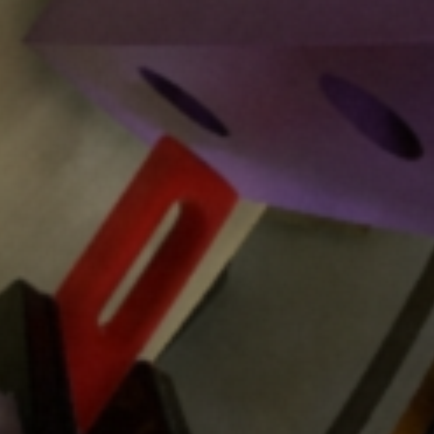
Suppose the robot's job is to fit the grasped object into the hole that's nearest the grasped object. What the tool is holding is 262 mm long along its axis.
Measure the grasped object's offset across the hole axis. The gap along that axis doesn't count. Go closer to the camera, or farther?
Closer.

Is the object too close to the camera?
No.

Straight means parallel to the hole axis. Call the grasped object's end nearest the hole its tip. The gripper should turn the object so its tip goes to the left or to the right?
So the tip goes to the left.

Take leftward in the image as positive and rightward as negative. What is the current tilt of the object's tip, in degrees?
-4°

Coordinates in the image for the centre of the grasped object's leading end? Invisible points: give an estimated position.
(207, 163)

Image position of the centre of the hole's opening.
(186, 104)

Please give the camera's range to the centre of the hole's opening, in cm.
13.2 cm

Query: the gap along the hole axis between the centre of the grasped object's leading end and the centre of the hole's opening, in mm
6.6 mm

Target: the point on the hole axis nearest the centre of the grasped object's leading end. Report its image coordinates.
(169, 135)

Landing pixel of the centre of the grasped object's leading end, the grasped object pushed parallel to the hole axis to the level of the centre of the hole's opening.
(223, 133)
